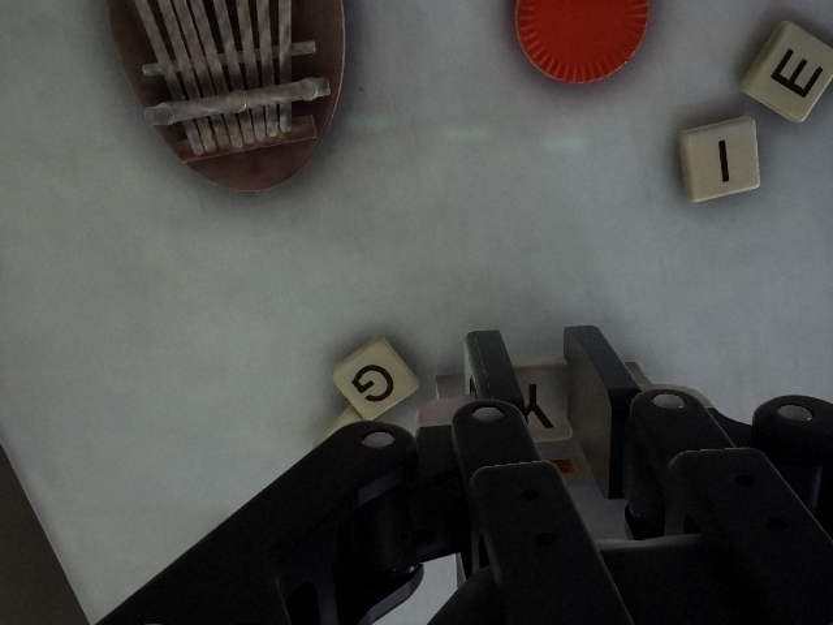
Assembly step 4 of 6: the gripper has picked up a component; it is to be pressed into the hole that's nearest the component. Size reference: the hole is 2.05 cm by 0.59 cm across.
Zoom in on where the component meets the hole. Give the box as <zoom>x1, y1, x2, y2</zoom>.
<zoom>440, 330, 610, 500</zoom>
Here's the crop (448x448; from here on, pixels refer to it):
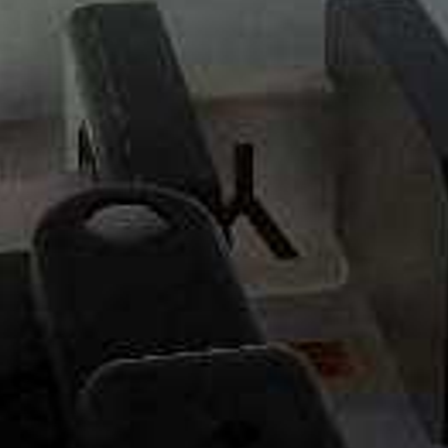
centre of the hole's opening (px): (230, 365)
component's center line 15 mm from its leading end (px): (235, 132)
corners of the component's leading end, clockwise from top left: (120, 282), (337, 267), (349, 294), (128, 309)
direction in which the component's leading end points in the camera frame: [0.04, 0.93, 0.36]
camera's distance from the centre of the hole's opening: 18.4 cm
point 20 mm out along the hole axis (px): (227, 154)
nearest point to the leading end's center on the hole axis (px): (229, 303)
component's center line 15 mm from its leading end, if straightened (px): (231, 129)
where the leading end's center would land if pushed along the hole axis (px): (235, 349)
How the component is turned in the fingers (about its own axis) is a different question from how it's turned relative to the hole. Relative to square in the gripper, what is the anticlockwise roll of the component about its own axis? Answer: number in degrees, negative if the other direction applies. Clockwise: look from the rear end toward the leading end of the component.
1
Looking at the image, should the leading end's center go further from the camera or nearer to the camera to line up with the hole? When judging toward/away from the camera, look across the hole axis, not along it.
nearer
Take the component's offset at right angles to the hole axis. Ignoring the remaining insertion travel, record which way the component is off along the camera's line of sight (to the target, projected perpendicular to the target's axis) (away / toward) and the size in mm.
Away, 2.7 mm
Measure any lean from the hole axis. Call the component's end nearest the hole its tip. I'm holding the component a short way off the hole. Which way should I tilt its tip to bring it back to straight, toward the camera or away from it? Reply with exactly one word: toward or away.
toward
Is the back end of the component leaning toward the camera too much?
Yes
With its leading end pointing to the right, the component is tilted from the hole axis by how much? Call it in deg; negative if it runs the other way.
-1
